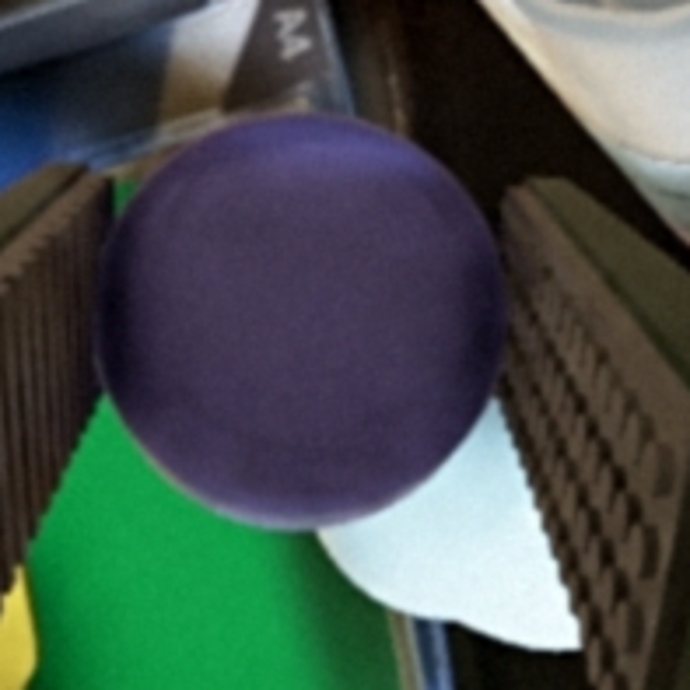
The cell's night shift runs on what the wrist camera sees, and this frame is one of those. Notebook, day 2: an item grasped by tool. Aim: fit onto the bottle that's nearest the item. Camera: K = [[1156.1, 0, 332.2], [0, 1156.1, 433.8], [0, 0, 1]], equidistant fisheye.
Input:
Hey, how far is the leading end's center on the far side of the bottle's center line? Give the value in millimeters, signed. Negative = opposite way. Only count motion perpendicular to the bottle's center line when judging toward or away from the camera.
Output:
9
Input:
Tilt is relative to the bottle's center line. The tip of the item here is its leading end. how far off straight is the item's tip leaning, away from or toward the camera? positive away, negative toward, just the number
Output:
+26°
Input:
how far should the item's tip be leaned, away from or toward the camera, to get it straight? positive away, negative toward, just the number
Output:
-26°
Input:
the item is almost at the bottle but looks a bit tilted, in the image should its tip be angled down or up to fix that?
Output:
its tip should be angled up.
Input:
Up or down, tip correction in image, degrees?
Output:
Up 12°
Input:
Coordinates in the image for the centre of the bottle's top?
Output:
(441, 467)
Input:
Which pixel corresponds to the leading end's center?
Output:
(298, 338)
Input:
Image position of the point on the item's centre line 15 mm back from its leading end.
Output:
(300, 298)
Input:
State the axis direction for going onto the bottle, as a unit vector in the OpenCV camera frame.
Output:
[0.39, -0.03, 0.92]
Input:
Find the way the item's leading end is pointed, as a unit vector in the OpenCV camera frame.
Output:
[-0.04, 0.18, 0.98]
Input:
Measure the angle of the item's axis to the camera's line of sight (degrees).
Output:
15°
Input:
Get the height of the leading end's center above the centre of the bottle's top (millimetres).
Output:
21 mm
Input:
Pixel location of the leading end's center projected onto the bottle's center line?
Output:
(382, 479)
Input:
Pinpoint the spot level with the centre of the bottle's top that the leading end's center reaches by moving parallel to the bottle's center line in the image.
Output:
(367, 345)
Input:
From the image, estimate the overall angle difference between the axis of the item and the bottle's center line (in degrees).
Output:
28°
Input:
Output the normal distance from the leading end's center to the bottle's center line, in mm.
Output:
18 mm
